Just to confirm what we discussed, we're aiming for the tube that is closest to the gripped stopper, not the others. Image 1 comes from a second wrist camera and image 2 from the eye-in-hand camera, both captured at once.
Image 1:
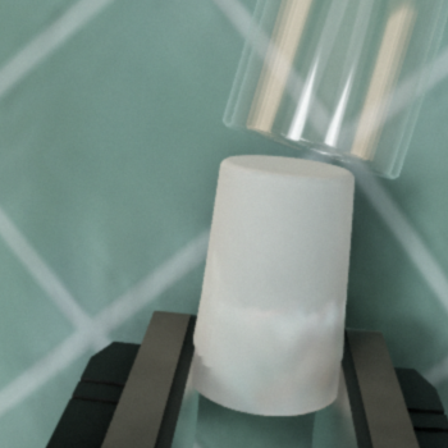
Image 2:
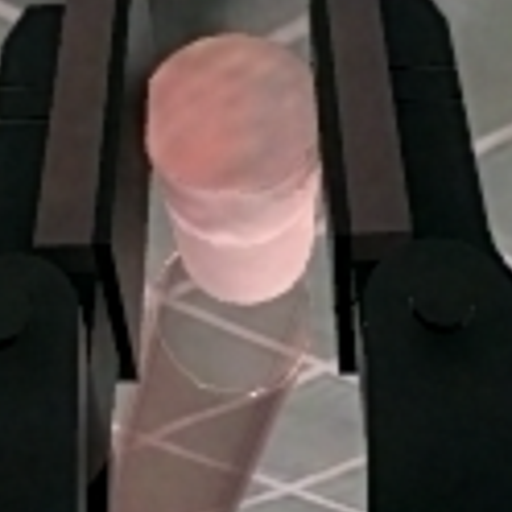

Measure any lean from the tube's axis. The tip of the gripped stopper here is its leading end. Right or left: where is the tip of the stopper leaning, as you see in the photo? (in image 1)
left
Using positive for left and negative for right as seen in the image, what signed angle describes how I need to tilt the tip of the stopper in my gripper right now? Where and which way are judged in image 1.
-11°
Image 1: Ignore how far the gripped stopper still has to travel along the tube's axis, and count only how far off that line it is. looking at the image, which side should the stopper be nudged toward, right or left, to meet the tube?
right
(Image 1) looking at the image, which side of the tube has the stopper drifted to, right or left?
left
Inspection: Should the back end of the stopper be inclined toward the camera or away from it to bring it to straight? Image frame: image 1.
The back end should be inclined 4° toward the camera.
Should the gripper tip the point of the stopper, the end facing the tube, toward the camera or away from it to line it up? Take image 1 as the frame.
Away from it
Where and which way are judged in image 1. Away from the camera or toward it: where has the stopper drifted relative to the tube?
Away from it
